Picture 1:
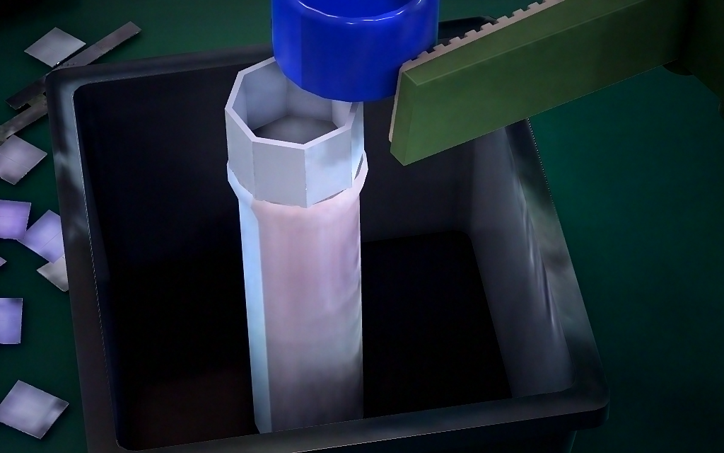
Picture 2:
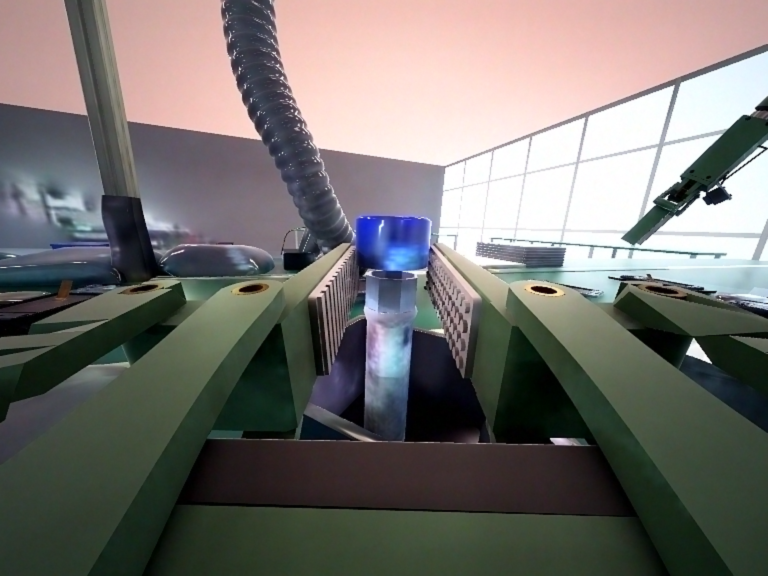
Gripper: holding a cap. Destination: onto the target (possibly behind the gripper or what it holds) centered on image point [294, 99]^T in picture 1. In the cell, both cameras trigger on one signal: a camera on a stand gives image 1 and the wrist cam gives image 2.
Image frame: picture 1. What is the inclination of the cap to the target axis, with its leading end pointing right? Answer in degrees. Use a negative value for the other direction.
-1
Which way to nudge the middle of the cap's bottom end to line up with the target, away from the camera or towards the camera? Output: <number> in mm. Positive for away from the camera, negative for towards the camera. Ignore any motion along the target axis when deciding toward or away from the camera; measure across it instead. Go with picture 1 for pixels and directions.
-8.0
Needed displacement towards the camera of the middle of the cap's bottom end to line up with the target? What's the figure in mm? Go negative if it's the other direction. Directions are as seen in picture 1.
+8.0
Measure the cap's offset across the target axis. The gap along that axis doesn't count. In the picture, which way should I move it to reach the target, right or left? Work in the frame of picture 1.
left
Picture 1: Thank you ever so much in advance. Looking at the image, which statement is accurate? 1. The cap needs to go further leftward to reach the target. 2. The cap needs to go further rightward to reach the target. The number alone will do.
1
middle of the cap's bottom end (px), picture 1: [354, 43]
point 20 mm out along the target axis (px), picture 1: [290, 29]
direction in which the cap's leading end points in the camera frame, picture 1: [-0.01, 0.67, 0.74]
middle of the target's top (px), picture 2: [392, 274]
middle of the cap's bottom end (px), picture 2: [391, 264]
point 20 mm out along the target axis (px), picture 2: [394, 236]
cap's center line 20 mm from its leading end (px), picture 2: [393, 220]
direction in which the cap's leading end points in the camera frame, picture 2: [-0.03, 0.97, 0.26]
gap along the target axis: 7.8 mm
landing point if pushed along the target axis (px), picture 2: [390, 280]
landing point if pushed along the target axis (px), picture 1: [355, 70]
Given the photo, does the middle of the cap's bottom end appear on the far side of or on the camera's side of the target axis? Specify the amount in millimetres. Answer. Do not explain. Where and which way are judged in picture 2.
camera's side, 15.2 mm
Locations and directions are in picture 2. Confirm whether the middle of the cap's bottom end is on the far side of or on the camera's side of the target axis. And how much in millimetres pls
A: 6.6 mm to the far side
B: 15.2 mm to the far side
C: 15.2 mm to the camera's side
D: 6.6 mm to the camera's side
C
